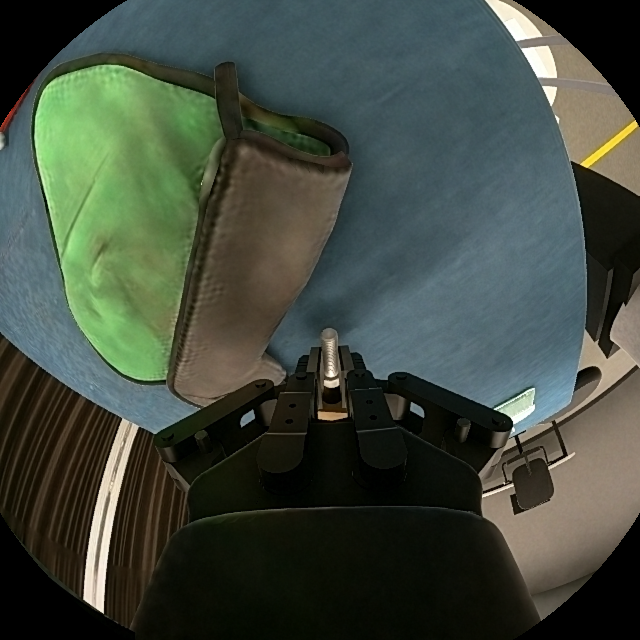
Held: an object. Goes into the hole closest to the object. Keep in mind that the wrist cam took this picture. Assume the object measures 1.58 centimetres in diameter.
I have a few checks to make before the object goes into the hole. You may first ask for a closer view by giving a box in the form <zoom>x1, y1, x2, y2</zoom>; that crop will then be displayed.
<zoom>270, 290, 390, 410</zoom>
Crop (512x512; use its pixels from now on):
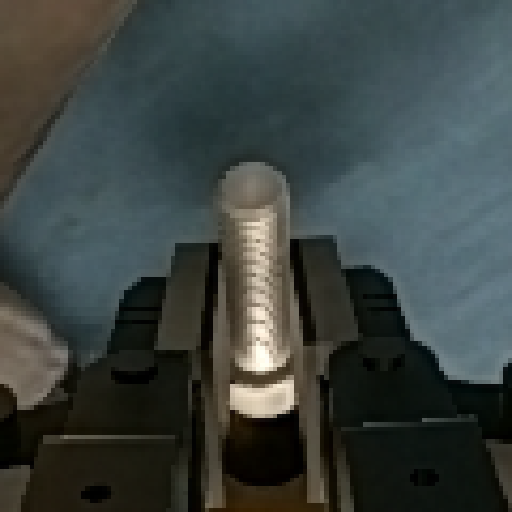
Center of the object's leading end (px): [262, 377]
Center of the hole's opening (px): [268, 441]
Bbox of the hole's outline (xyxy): [217, 398, 319, 487]
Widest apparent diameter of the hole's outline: 104 px
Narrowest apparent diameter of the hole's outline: 87 px
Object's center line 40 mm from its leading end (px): [254, 231]
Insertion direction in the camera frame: [0.21, 0.71, 0.67]
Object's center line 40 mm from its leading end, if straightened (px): [210, 221]
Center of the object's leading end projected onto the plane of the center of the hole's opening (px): [264, 385]
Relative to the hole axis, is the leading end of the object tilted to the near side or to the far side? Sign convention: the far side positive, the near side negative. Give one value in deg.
5.5
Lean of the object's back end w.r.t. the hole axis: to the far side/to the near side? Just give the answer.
Near side
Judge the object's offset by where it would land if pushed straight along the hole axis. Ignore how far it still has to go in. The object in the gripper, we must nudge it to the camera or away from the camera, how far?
To the camera, 10.8 mm.
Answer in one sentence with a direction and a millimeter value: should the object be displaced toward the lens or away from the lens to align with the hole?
It should be displaced 10.8 mm toward the lens.
